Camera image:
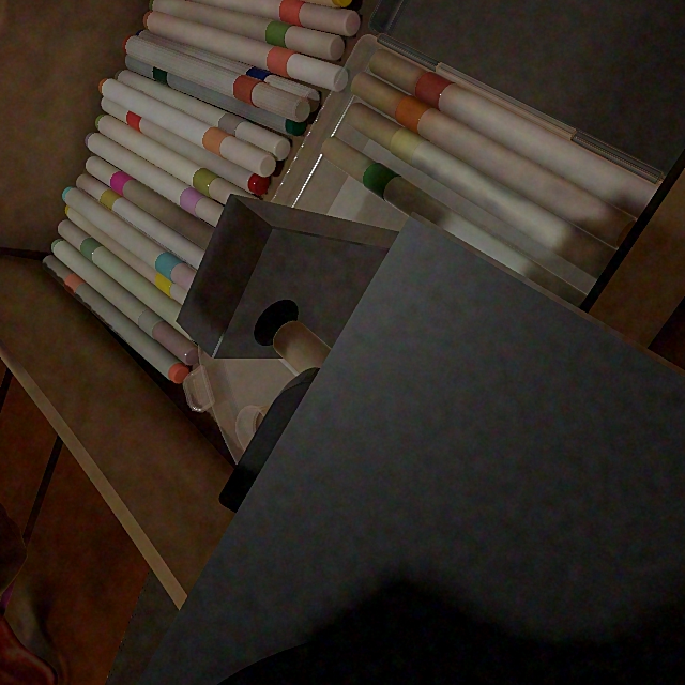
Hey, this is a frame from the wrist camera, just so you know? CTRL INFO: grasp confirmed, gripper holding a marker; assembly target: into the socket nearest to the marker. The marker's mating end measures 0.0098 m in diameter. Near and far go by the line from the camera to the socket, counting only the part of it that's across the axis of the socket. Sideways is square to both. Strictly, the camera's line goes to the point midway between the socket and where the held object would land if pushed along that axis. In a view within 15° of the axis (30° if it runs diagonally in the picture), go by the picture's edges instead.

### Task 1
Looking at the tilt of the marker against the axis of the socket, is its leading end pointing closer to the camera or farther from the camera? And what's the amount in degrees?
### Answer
Farther, 2°
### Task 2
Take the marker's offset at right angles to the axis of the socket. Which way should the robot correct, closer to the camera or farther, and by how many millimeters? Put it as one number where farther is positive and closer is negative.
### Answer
+9.7 mm
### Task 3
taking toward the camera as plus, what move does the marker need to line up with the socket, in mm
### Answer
-9.7 mm
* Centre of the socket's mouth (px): (276, 322)
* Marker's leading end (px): (286, 335)
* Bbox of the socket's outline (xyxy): [254, 299, 298, 345]
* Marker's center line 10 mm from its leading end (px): (310, 356)
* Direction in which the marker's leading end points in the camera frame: [-0.63, -0.54, 0.56]
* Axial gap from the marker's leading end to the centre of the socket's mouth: 12.5 mm
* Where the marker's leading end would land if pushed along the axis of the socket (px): (258, 309)
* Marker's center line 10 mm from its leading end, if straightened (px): (311, 357)
